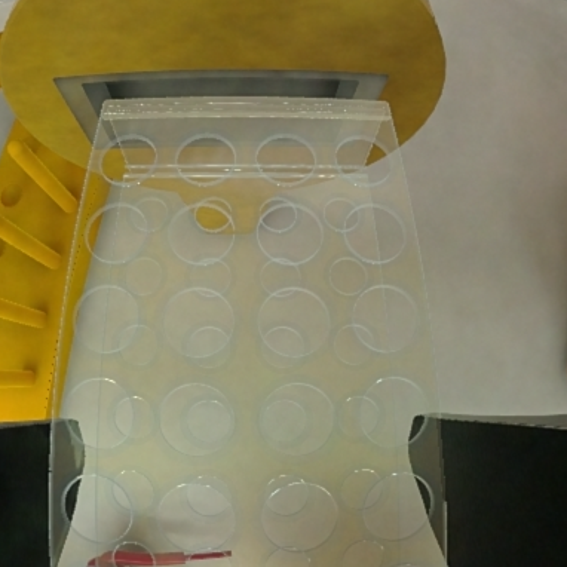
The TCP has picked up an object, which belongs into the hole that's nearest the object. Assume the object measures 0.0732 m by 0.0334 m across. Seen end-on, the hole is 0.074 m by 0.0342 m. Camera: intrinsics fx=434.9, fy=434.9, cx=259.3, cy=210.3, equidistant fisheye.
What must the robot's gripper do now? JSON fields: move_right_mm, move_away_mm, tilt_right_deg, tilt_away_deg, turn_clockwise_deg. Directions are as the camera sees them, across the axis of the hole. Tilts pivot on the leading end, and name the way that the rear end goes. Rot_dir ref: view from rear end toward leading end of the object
{"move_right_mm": -7.3, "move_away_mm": 1.1, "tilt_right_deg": 1, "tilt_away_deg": 8, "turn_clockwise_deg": 1}
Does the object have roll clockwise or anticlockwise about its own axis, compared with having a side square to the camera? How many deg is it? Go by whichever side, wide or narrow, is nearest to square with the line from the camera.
0°
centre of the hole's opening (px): [220, 113]
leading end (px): [245, 136]
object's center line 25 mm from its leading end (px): [245, 216]
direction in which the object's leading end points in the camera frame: [-0.01, -0.88, 0.47]
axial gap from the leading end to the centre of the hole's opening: 0.8 cm
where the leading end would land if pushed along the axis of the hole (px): [245, 111]
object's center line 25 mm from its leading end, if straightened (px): [246, 221]
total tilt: 8°
